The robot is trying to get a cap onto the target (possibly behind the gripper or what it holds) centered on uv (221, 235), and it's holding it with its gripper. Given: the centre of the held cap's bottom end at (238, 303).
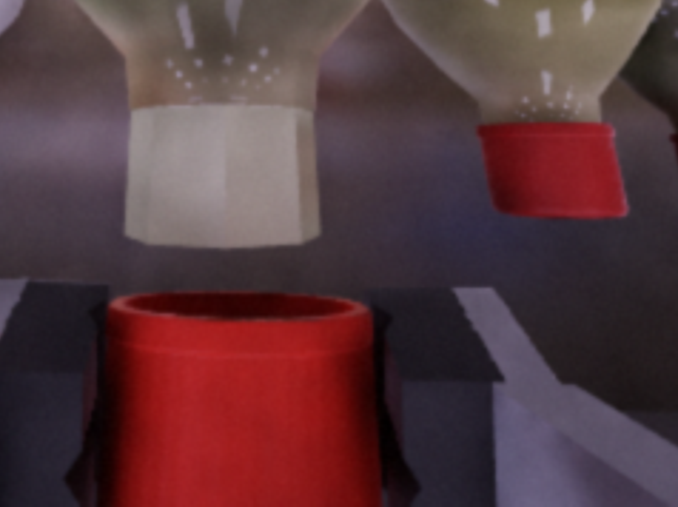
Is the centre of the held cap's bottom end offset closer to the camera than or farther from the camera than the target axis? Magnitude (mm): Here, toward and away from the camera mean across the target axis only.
Hard to tell from this view: somewhere between 18 mm closer and 4 mm closer. I'd look again from closer, or from another side.

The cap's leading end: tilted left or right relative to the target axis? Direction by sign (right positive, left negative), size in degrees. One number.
1

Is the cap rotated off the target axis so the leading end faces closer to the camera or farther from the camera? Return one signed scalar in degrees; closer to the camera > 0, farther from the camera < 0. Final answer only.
-5
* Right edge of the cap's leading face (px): (371, 305)
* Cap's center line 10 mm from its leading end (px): (238, 417)

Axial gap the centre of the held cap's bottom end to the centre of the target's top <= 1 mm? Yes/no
No
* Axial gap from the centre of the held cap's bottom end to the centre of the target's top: 6 mm
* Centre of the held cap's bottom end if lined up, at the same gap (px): (221, 292)
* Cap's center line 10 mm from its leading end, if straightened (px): (239, 415)
